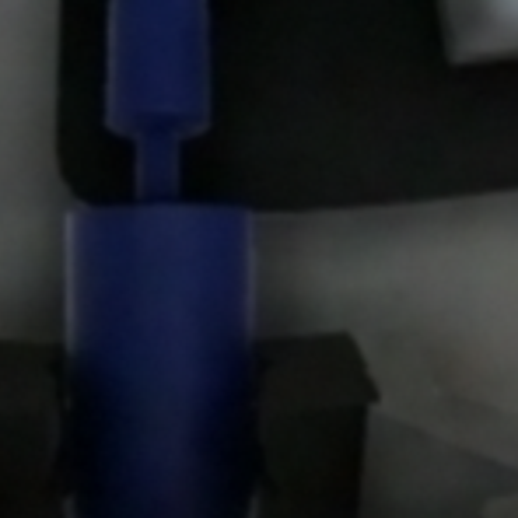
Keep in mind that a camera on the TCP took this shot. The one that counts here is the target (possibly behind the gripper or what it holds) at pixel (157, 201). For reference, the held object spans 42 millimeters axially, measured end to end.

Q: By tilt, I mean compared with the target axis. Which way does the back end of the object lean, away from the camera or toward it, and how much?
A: Away from the camera, 4 degrees.

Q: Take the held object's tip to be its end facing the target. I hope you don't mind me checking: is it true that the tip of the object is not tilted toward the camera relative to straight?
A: No

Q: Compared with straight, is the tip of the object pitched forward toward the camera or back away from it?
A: The tip is pitched forward toward the camera.
